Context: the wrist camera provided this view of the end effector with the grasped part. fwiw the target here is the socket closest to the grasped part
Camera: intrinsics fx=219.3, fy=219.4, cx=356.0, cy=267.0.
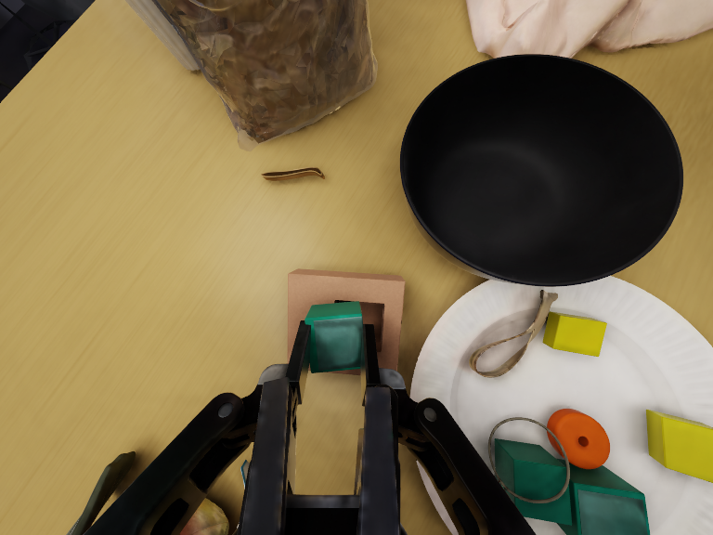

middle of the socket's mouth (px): [358, 326]
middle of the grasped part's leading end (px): [337, 326]
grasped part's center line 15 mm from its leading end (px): [336, 336]
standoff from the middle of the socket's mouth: 9 mm
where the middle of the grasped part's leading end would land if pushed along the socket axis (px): [339, 321]
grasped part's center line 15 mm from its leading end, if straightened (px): [334, 336]

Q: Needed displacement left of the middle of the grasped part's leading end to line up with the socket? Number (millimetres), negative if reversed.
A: -14

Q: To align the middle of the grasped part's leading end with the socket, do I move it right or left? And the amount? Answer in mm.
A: 14 mm right

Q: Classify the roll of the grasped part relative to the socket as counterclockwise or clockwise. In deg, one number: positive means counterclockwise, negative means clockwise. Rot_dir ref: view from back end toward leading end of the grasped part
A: 7

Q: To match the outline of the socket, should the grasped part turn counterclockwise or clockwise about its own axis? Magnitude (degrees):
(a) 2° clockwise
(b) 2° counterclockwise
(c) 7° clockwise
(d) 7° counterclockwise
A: c

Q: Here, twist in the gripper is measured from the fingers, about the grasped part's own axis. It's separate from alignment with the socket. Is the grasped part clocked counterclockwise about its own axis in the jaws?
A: yes

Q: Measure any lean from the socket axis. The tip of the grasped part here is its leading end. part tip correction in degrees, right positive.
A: 6

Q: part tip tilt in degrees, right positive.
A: -6
